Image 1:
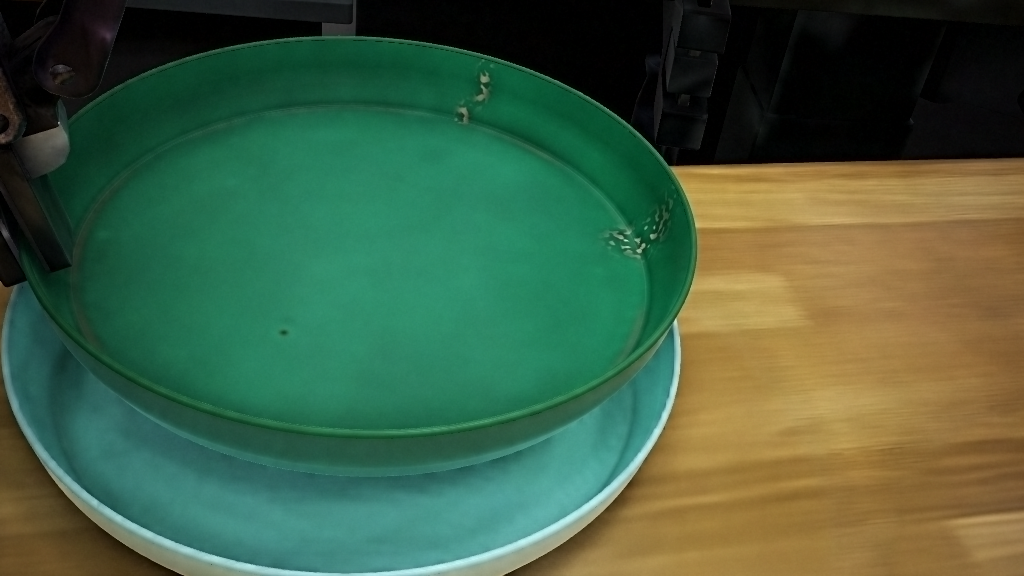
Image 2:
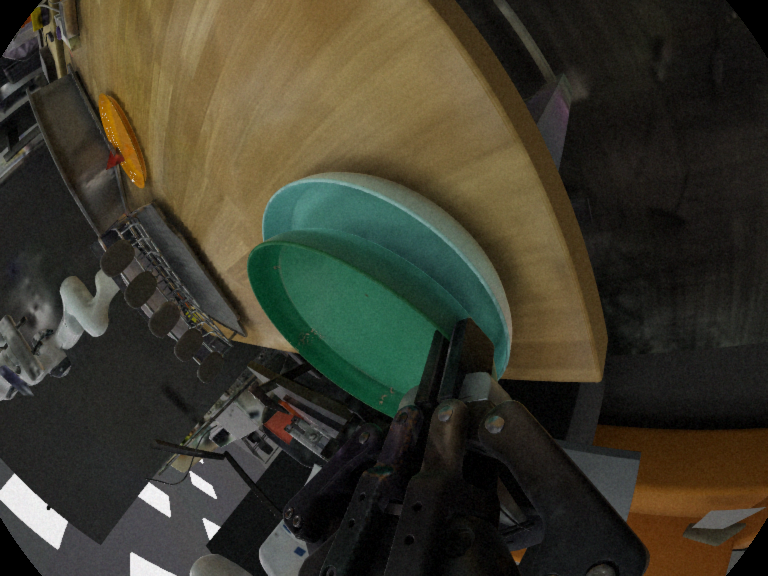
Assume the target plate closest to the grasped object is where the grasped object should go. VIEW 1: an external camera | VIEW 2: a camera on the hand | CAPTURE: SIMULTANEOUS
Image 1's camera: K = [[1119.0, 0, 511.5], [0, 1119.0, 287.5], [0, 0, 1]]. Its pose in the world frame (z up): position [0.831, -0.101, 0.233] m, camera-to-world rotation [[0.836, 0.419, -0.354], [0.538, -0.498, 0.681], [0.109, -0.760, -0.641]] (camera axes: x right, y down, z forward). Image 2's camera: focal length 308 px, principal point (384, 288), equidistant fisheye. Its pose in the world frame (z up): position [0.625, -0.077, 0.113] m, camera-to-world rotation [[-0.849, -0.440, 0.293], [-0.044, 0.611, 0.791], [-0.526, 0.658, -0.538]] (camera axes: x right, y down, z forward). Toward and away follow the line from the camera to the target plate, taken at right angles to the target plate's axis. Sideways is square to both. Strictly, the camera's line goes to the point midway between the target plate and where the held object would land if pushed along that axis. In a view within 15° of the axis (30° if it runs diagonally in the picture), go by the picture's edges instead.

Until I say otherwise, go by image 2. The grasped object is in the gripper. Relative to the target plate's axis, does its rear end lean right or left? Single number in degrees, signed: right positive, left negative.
1
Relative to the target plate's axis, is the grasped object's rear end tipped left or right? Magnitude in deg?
Right, 1 degree
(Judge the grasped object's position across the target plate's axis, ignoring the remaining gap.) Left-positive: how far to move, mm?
12 mm
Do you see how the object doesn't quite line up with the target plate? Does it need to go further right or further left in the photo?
It needs to go further left.
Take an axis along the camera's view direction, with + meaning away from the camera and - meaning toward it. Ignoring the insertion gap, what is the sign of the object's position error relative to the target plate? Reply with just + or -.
+
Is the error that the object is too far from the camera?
Yes
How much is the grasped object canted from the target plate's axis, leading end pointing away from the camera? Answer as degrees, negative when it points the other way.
0
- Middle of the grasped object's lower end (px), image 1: (368, 258)
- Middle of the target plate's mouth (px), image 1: (356, 301)
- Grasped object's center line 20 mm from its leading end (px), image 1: (369, 201)
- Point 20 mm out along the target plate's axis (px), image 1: (357, 245)
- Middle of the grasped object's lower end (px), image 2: (374, 332)
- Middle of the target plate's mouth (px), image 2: (366, 312)
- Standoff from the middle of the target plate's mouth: 2 mm
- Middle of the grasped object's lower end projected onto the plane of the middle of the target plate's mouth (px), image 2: (376, 329)
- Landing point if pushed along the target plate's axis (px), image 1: (367, 263)
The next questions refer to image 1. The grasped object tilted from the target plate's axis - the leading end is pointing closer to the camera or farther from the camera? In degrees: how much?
Closer, 1 degree
